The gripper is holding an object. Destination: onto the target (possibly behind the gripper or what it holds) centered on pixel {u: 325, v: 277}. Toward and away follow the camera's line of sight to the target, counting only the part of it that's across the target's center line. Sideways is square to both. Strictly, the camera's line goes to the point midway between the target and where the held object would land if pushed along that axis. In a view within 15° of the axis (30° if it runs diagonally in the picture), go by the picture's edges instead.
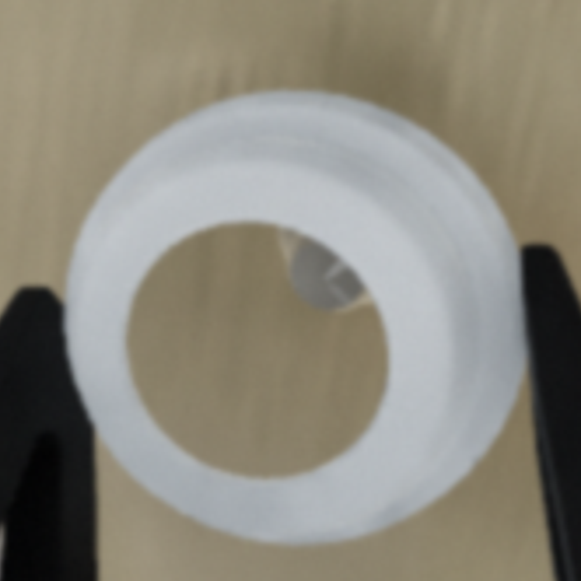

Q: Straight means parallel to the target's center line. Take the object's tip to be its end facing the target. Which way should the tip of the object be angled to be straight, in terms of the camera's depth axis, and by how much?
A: Toward the camera, 14°
